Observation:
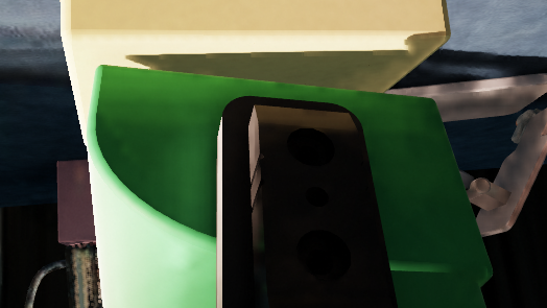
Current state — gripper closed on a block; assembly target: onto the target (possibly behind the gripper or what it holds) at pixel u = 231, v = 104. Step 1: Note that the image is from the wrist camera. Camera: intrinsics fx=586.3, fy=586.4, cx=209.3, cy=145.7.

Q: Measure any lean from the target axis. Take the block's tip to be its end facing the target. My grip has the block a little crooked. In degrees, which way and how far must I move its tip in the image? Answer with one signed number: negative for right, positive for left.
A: 2°
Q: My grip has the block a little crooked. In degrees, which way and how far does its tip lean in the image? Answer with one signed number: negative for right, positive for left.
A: -2°
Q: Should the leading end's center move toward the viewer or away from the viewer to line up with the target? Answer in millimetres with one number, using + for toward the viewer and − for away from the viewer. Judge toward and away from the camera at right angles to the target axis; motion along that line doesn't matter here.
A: +0.6
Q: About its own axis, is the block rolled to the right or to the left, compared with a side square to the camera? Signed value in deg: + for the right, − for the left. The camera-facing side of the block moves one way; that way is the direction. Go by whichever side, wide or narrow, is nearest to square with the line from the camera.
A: +11
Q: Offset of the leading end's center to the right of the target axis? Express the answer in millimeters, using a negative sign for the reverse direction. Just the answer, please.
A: +1.6
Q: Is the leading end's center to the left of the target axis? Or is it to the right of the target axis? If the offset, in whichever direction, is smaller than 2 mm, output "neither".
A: neither
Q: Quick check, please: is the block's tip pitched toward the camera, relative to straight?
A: No
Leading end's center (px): (245, 181)
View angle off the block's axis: 55°
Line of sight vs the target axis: 72°
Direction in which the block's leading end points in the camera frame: [-0.01, -0.78, 0.62]
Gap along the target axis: 18.0 mm
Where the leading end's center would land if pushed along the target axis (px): (238, 104)
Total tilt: 25°
